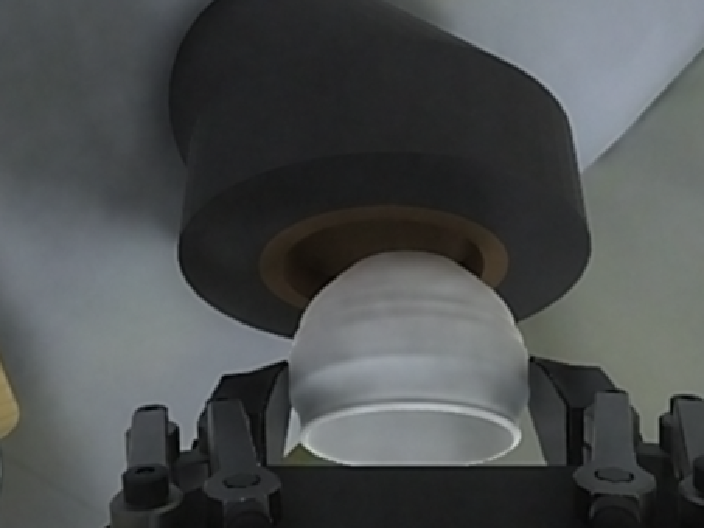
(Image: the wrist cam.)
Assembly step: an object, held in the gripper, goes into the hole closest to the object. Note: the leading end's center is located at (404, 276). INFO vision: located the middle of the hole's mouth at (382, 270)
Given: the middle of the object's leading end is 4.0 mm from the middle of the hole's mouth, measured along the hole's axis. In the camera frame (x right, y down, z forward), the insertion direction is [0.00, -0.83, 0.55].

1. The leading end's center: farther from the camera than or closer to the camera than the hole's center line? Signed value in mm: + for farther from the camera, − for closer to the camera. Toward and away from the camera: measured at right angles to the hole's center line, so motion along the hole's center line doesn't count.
-4
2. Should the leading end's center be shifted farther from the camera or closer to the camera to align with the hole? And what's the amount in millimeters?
farther, 4 mm
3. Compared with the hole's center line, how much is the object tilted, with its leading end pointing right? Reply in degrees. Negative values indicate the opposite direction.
1
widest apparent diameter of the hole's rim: 202 px
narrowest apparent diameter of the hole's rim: 94 px
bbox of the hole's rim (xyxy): [282, 218, 484, 313]
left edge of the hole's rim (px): (282, 273)
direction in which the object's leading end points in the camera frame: [0.02, -0.84, 0.54]
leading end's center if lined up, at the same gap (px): (383, 283)
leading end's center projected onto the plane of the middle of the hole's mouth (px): (404, 263)
